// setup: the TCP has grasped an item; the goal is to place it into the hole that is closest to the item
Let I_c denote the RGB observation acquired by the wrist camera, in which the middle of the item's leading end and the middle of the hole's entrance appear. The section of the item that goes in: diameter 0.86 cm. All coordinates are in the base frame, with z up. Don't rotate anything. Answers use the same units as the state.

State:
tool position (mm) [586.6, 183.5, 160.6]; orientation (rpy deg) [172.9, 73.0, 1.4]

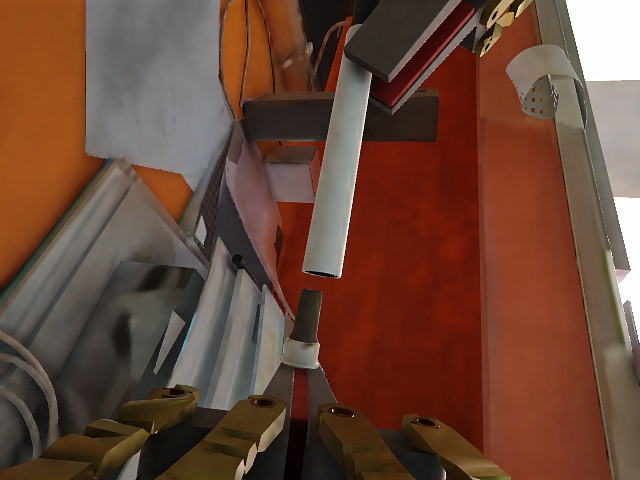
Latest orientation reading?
[172.9, 73.0, 1.4]
